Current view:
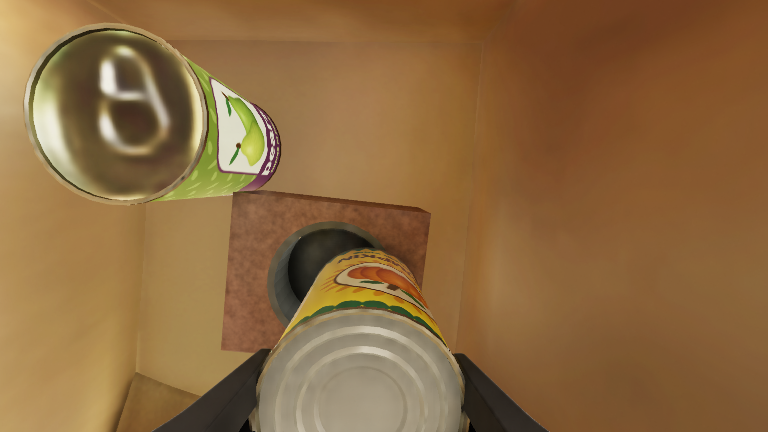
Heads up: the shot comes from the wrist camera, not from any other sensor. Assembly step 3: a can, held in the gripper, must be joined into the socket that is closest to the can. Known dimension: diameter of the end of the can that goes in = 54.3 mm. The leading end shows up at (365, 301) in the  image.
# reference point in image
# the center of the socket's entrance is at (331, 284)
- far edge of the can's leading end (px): (355, 354)
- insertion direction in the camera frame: [-0.04, -0.09, 1.00]
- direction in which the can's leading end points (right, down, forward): [-0.04, -0.08, 1.00]
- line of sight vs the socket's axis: 17 degrees
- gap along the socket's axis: 1 mm
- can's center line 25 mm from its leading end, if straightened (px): (365, 320)
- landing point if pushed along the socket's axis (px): (365, 301)
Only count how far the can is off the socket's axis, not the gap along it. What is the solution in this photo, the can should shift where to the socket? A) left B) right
A
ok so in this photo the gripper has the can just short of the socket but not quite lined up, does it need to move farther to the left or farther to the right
farther to the left
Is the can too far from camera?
Yes
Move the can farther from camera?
No
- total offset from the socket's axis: 19 mm
